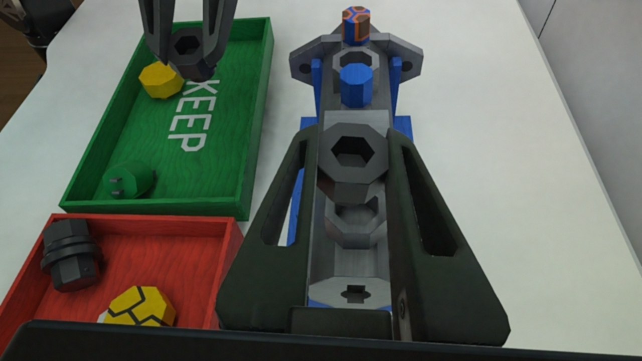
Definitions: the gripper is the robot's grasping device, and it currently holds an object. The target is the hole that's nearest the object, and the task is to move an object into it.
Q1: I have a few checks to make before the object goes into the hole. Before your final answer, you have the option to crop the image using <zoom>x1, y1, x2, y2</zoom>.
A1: <zoom>270, 130, 410, 270</zoom>
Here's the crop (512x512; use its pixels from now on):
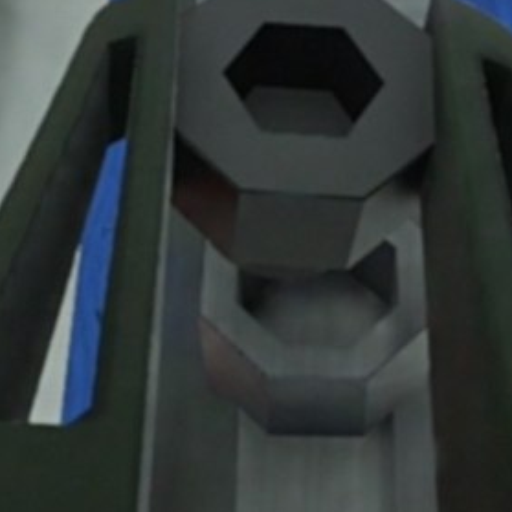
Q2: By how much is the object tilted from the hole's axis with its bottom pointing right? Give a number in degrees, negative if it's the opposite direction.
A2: -6
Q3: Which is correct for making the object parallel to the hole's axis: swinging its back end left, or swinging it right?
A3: left
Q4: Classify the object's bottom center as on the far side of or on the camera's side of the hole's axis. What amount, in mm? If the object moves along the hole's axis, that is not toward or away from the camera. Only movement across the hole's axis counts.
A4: 3.1 mm to the camera's side
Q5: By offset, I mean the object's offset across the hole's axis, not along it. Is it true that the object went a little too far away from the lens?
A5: No
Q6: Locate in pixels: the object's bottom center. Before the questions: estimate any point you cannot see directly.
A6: [280, 208]
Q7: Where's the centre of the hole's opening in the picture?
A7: [316, 274]
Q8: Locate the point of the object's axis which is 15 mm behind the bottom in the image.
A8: [296, 118]
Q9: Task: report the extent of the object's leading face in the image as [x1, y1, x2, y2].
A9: [197, 141, 363, 280]
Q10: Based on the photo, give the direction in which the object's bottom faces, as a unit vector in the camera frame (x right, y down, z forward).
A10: [-0.04, 0.56, 0.83]
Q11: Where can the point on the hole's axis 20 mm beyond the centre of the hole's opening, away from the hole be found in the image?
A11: [318, 169]
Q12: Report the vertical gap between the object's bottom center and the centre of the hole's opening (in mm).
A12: 17.6
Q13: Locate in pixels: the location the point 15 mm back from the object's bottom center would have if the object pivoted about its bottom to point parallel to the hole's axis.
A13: [278, 116]
